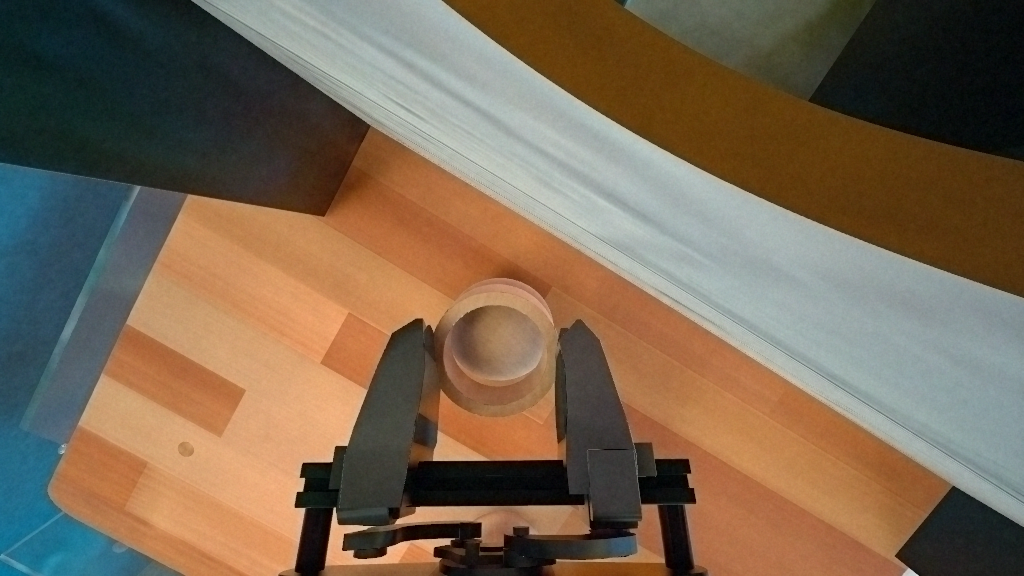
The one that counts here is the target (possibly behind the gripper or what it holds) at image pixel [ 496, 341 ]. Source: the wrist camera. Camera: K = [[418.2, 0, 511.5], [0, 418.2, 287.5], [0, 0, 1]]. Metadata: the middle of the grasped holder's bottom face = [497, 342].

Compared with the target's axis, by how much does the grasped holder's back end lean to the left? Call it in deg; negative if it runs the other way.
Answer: -0.2
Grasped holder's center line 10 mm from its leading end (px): [496, 350]
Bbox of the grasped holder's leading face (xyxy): [438, 284, 555, 397]
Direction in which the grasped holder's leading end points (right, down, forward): [0.01, -0.15, 0.99]
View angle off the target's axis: 15.9°
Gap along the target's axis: 1.1 mm
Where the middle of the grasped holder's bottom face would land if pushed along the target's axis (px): [497, 341]
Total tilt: 0.4°
